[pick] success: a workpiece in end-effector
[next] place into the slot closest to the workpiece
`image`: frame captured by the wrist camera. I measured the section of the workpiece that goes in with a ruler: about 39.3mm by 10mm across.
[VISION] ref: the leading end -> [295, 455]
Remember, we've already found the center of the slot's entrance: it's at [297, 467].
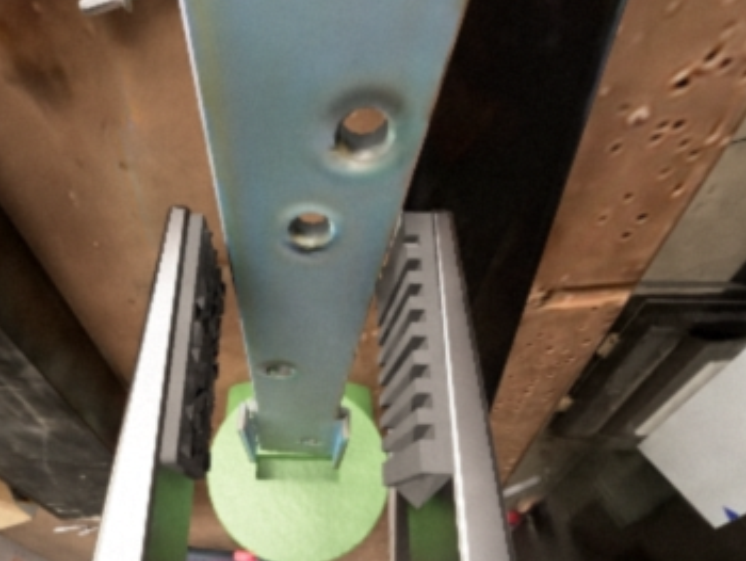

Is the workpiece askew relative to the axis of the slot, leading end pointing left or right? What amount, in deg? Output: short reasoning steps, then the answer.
Leading end at [295, 455]
50 mm back along its center line: [295, 423]
If it were straight, that would be at [293, 428]
The difference has a component of 2.8 px right
At about 2.92 px/mm, that's 2.8 / 2.92 = 1.0 mm
Its tail end leans asin(1.0 / 50) = 1° that way, so its leading end points left
=> 1° left

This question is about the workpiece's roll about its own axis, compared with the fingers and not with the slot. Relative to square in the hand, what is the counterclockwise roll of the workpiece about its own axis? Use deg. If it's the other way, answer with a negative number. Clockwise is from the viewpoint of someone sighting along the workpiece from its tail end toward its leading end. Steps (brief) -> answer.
Across its leading end, its midline runs from [251, 452] to [339, 458]
Square in the fingers, that would run from [251, 454] to [339, 457]
So it's rolled about 2° clockwise
=> -2

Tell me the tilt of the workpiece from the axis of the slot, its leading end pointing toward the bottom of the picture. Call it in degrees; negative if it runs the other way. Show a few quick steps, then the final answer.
Leading end at [295, 455]
50 mm back along its center line: [295, 423]
If it were straight, that would be at [293, 428]
The difference has a component of 5.6 px toward the top of the picture
At about 2.86 px/mm, that's 5.6 / 2.86 = 2.0 mm
Its tail end leans asin(2.0 / 50) = 2° that way, so its leading end points toward the bottom of the picture
=> 2
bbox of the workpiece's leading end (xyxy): [250, 441, 339, 470]
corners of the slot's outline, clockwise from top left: [256, 454], [338, 455], [339, 481], [255, 479]
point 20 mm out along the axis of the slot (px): [296, 460]

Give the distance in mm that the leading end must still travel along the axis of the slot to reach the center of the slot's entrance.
Unclear from nearly end-on: about 18 to 43 mm. A side view would settle it.
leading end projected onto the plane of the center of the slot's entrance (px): [296, 467]
